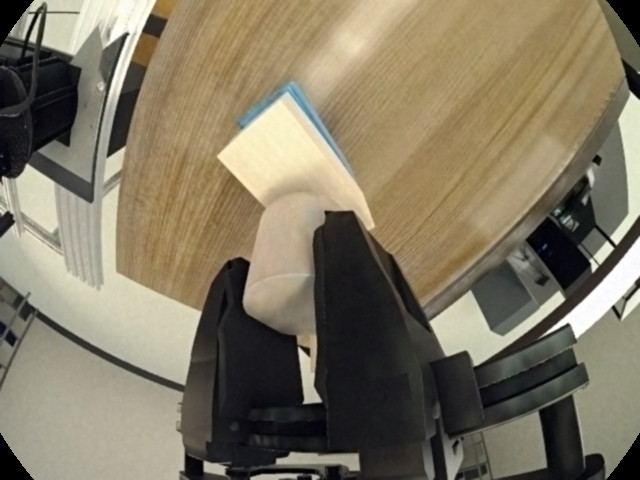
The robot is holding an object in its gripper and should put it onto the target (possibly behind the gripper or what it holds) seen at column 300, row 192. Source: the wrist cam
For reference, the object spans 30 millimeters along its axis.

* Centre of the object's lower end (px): (304, 228)
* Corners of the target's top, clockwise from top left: (213, 155), (280, 99), (376, 228), (316, 261)
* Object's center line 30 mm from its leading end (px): (301, 311)
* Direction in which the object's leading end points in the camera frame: [-0.01, -0.69, 0.72]
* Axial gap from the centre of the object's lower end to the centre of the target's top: 14.8 mm
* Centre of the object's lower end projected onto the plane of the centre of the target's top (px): (305, 205)
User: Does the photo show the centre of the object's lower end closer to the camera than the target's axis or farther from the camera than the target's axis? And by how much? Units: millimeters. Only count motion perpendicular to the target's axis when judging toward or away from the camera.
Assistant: Farther, 5.0 mm
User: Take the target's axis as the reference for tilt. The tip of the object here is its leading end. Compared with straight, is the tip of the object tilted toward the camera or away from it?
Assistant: The tip is tilted 5° toward the camera.
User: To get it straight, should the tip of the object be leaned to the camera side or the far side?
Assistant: Lean it 5° to the far side.
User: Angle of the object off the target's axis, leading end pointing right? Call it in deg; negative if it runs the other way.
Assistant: +1
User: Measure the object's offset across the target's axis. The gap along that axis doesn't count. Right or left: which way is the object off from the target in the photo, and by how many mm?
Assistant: Right, 1.9 mm
